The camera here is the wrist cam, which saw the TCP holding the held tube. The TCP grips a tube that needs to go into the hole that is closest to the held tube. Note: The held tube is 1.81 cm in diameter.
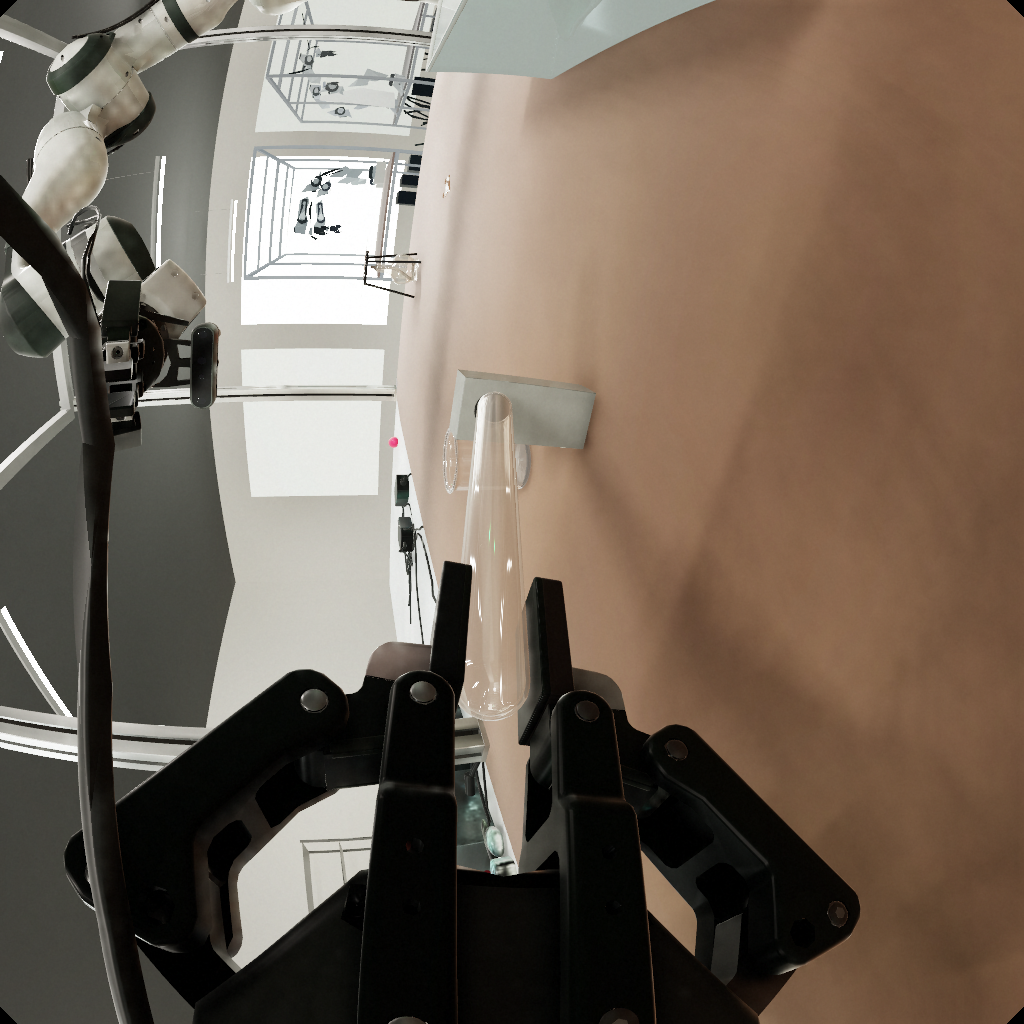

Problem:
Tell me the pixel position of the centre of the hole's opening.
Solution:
(492,410)
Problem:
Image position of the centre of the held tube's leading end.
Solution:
(494,407)
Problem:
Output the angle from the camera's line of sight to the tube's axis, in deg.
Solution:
20.4°
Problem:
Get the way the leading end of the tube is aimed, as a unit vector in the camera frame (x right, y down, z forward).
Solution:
[-0.02, -0.54, 0.84]
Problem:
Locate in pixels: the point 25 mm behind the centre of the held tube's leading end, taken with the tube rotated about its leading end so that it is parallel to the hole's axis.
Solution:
(508,421)
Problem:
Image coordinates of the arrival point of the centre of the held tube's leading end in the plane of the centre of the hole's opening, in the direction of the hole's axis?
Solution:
(493,406)
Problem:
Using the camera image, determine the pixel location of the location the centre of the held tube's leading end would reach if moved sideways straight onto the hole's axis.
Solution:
(493,411)
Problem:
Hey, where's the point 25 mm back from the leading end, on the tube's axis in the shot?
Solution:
(494,426)
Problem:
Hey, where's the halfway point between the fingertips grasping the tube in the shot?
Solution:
(493,598)
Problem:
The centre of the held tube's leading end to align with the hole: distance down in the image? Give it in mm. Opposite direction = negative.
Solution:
+2.0
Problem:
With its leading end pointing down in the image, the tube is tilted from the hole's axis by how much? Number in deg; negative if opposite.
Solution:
-4.3
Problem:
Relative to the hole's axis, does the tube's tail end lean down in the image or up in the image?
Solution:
Down
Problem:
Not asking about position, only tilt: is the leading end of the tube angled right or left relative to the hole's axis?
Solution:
Right
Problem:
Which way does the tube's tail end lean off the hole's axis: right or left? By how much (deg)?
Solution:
Left, 15.3°
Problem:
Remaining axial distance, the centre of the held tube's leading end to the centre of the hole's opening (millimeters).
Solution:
2.7 mm
